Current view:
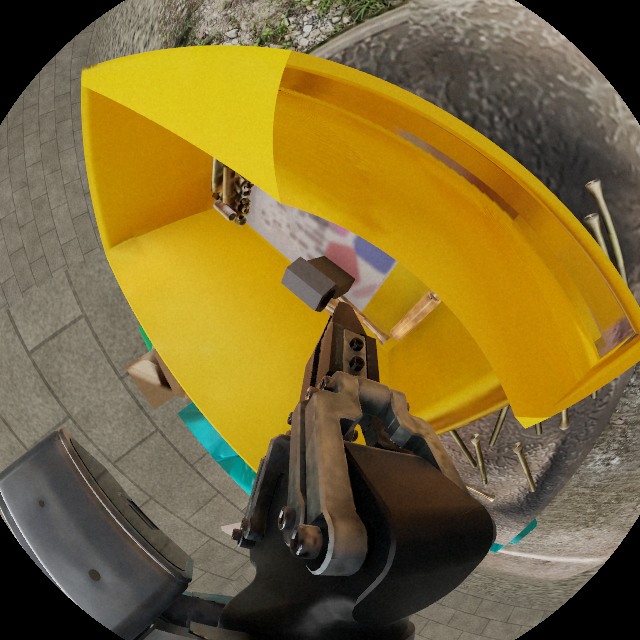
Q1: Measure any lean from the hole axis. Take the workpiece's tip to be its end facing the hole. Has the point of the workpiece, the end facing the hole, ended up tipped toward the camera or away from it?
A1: Toward the camera

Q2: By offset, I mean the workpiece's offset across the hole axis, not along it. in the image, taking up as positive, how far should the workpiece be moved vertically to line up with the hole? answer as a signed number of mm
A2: +2.3 mm

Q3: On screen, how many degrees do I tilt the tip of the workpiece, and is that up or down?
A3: 8°, up

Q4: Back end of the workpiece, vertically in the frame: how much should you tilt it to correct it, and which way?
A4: 8°, down

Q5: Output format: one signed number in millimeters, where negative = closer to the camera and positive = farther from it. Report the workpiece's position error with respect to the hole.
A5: 3.4

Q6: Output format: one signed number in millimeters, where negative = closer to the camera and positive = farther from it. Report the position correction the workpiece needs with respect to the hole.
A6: -3.4
